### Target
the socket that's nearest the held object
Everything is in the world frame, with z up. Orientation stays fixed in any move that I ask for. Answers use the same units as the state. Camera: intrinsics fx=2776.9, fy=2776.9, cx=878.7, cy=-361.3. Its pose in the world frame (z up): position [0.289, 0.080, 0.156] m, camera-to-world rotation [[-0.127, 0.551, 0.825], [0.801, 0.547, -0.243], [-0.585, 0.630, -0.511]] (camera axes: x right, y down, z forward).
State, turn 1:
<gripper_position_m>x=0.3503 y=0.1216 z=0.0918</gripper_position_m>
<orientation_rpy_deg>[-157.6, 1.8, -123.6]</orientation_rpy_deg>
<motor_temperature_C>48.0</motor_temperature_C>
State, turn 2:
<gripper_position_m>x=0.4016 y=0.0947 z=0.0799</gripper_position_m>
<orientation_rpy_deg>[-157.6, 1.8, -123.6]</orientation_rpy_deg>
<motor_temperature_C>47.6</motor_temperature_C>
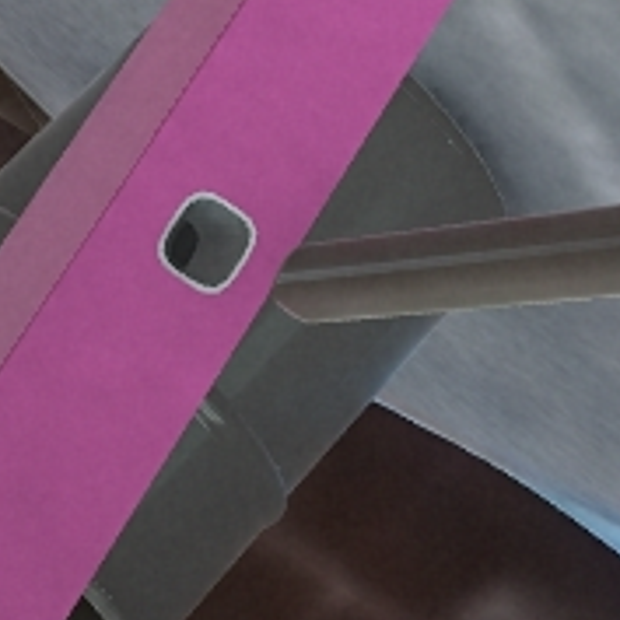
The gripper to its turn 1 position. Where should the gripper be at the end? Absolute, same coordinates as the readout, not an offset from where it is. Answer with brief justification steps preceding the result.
Now at x=0.4016 y=0.0947 z=0.0799
Move by x=-0.0513 y=0.0269 z=0.0119
x: 0.4016 - 0.0513 = 0.3503
y: 0.0947 + 0.0269 = 0.1216
z: 0.0799 + 0.0119 = 0.0918
=> x=0.3503 y=0.1216 z=0.0918

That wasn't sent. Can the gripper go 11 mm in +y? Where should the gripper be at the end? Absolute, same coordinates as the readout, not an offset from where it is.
x=0.4016 y=0.1057 z=0.0799

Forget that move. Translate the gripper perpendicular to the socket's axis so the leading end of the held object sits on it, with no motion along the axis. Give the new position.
x=0.4010 y=0.0936 z=0.0753
